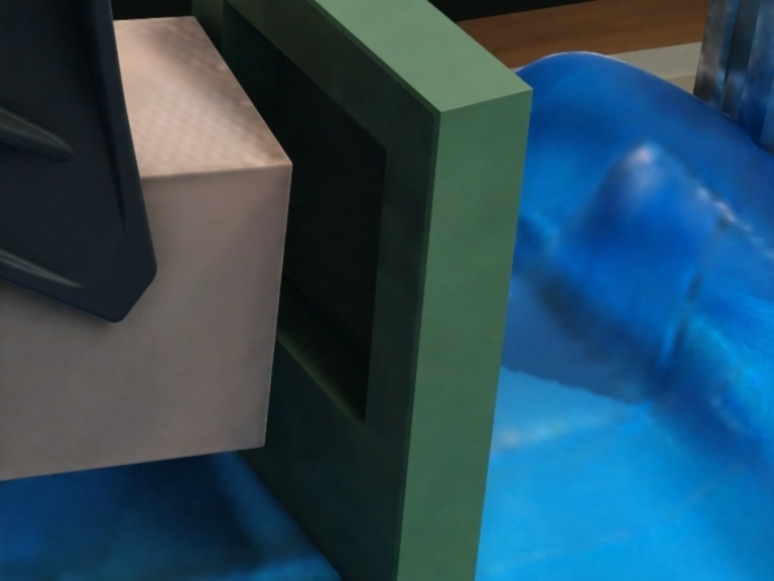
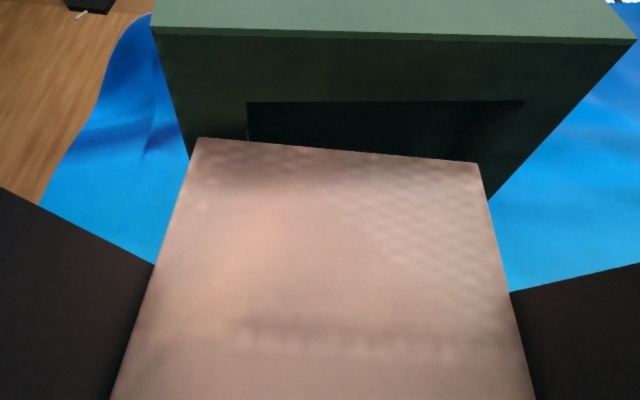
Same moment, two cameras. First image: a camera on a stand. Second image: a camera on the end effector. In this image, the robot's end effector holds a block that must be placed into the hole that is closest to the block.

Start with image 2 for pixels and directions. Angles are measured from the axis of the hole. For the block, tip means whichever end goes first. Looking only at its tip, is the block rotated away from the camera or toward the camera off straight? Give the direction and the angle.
Away from the camera, 5.7°

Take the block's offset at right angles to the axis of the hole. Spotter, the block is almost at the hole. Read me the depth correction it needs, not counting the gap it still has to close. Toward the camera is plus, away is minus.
+4.1 mm

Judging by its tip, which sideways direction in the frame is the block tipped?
Right

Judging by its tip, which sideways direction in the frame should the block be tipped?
Left

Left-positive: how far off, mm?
11.5 mm

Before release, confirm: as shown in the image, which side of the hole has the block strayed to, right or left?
Left

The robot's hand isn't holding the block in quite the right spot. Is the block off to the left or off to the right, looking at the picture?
It's off to the left.
